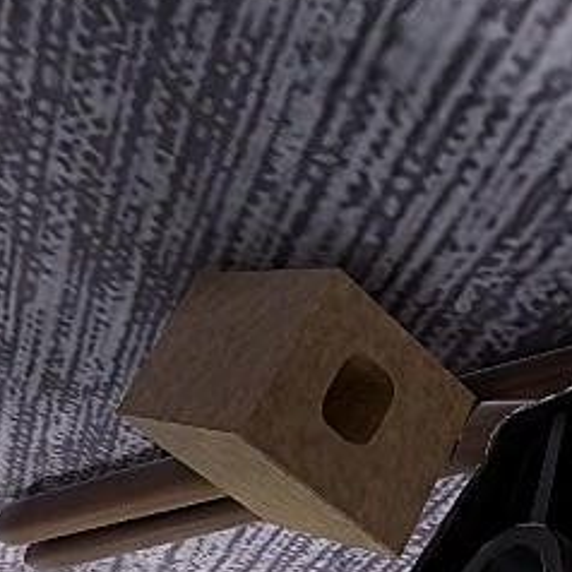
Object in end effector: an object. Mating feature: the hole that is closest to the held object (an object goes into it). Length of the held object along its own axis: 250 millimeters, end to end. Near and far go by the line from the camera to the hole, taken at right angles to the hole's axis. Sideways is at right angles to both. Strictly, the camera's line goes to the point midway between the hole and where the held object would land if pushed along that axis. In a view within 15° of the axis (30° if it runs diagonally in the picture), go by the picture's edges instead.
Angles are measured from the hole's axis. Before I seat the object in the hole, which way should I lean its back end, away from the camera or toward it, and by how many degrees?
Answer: Away from the camera, by 8.6 degrees.
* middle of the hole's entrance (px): (359, 398)
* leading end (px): (486, 446)
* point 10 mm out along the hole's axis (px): (418, 405)
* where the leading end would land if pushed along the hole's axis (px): (351, 427)
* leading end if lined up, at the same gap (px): (493, 413)
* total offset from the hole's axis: 3.0 mm
